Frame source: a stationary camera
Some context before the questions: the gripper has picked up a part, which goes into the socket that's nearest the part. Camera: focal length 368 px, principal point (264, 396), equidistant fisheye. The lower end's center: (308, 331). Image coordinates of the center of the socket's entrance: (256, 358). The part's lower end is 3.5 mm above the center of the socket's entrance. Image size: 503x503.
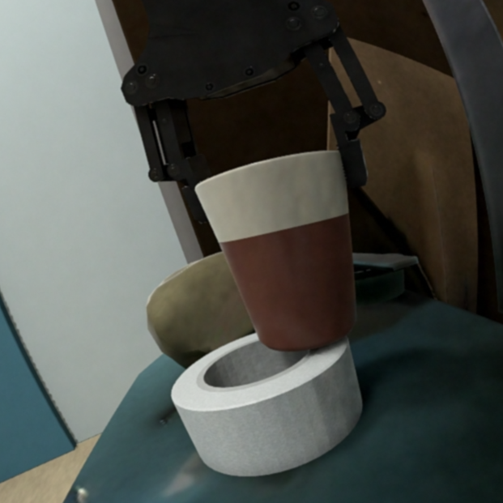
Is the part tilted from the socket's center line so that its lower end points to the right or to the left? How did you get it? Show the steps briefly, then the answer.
Lower end at (308, 331)
50 mm back along its center line: (282, 224)
If it were straight, that would be at (275, 226)
The difference has a component of 6.7 px to the right
At about 2.35 px/mm, that's 6.7 / 2.35 = 2.9 mm
Its top leans asin(2.9 / 50) = 3° that way, so its lower end points to the left
Answer: left
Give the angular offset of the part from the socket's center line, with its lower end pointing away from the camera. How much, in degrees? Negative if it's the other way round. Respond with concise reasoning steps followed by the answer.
If it were straight, the part would be seen about 72° from end-on
It's seen about 69° from end-on
Its top leans 72 - 69 = 3° nearer to the camera, so its lower end points further from the camera
Answer: +3
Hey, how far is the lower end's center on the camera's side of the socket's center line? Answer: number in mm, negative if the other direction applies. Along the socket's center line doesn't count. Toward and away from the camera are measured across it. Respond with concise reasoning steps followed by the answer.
Lower end at (308, 331), socket at (256, 358)
Gap along the axis ≈ 3.5 mm
Pushed straight in, it lands at (310, 338)
Its miss has a component of 3.1 px further from the camera
Scale that way ≈ 0.72 px/mm
Offset = 3.1 / 0.72 = 4.3 mm
Answer: -4.3
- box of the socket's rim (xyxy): [203, 335, 311, 387]
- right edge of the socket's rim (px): (310, 341)
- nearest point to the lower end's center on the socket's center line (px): (254, 351)
